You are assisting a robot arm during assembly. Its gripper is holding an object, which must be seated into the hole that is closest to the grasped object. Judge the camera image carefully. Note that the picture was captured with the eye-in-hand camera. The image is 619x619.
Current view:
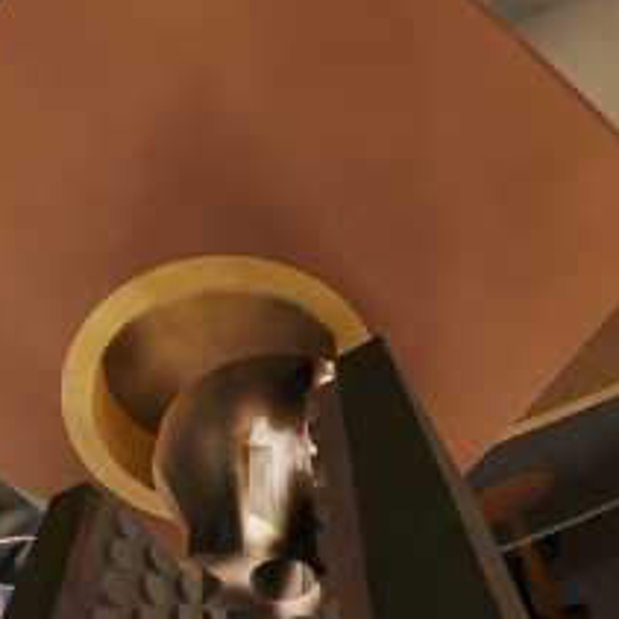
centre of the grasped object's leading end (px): (279, 459)
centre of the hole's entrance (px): (222, 406)
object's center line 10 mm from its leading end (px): (280, 521)
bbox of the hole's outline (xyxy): [90, 286, 353, 505]
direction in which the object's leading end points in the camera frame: [0.02, -0.43, 0.90]
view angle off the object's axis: 38°
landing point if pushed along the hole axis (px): (275, 437)
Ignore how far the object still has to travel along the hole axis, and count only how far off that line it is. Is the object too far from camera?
Yes
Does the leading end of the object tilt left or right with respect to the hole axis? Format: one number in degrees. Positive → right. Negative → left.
5
